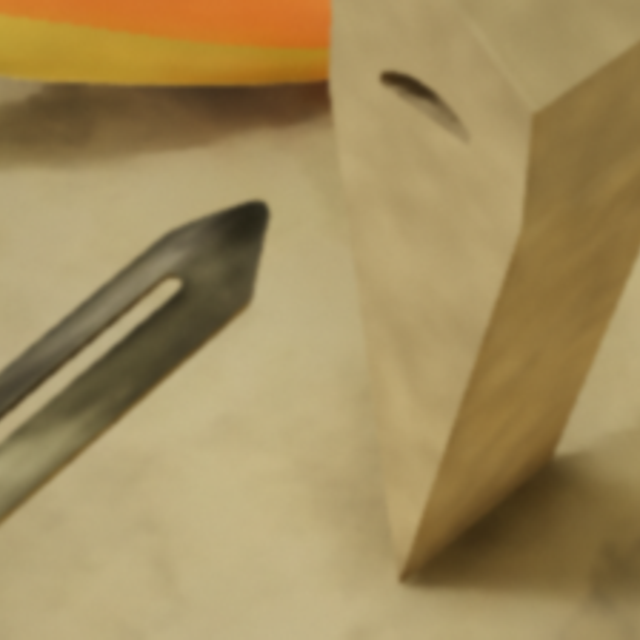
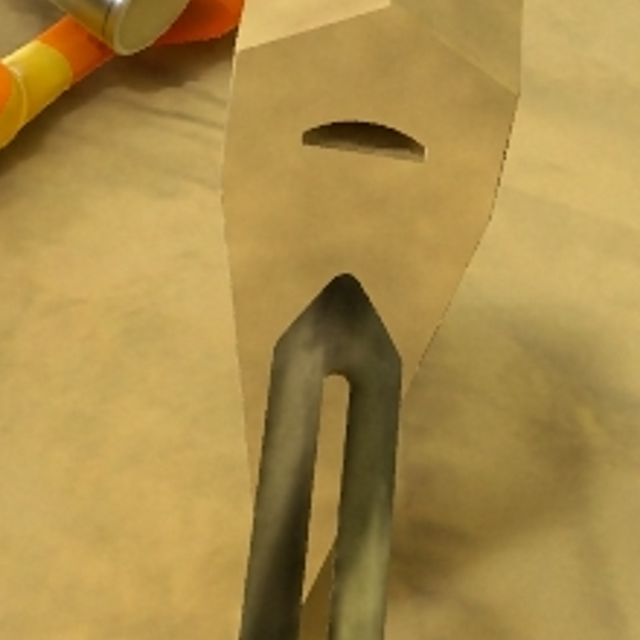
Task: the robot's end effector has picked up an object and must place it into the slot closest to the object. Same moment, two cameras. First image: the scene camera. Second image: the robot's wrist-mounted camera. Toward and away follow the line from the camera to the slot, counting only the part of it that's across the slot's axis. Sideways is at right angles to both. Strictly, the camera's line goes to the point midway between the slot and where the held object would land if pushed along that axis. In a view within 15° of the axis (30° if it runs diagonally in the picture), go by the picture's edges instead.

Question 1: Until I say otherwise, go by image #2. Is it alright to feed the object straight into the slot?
No. Swing the object's back end 12.4° towards the camera, pivoting on its leading end. Then slide it straight in.
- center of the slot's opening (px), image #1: (425, 100)
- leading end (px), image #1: (266, 204)
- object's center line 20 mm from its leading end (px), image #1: (74, 374)
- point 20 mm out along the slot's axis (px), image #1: (243, 219)
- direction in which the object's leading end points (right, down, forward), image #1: [0.69, -0.59, 0.41]
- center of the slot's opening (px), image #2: (366, 138)
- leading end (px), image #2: (347, 276)
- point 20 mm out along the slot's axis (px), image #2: (347, 295)
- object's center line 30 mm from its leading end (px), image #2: (306, 627)
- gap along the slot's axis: 17.5 mm
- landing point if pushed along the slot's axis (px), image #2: (363, 140)
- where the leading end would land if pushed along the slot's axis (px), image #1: (423, 101)
